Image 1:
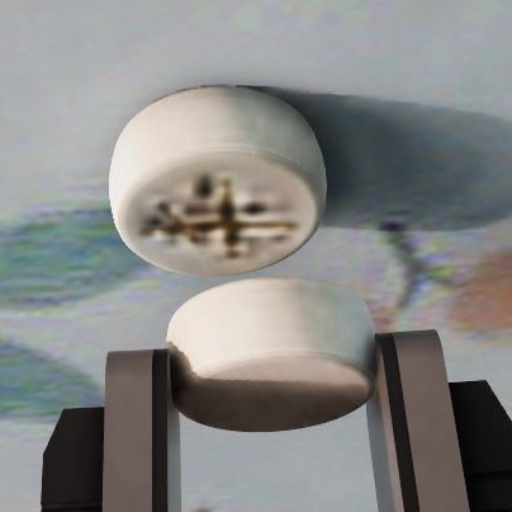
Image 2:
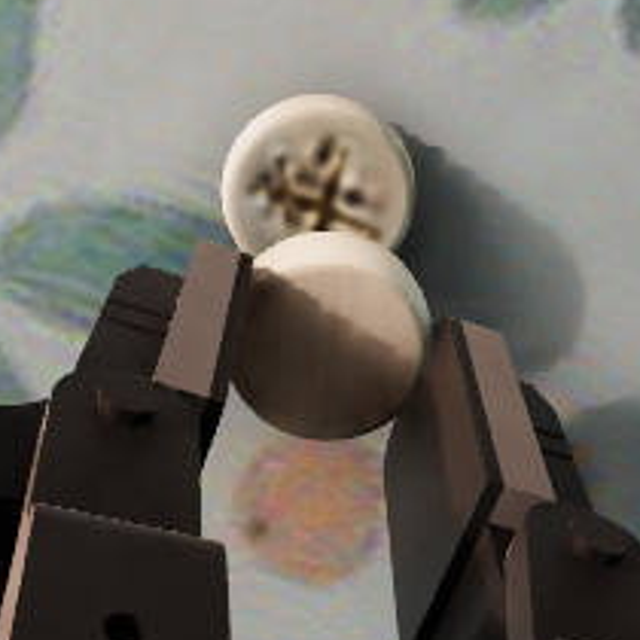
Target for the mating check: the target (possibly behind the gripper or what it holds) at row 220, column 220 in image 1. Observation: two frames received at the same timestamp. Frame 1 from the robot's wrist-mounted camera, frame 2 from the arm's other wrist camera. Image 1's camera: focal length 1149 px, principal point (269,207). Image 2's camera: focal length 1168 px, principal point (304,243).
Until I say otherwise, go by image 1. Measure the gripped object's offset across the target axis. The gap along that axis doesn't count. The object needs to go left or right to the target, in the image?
Left
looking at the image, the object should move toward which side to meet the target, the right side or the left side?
the left side
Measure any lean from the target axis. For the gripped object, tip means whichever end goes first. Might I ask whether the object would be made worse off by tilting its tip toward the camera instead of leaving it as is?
Yes
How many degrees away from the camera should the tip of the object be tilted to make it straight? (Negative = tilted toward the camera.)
7°
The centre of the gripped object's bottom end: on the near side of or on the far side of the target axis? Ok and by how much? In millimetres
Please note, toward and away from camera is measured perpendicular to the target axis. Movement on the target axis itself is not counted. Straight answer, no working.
Far side, 12.9 mm
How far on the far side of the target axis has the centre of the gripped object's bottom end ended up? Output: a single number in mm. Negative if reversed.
12.9
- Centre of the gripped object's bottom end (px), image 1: (269,318)
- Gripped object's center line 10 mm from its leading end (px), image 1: (275,398)
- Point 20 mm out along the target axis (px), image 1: (232,376)
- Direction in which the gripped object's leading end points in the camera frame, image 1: [-0.07, -0.86, 0.51]
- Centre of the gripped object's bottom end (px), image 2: (327,318)
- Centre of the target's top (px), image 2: (320,200)
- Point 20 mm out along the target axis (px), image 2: (329,243)
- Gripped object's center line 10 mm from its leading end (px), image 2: (327,355)
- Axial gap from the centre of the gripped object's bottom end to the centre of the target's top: 5.3 mm
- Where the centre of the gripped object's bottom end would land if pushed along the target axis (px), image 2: (324,304)
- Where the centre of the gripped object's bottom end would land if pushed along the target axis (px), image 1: (265,281)
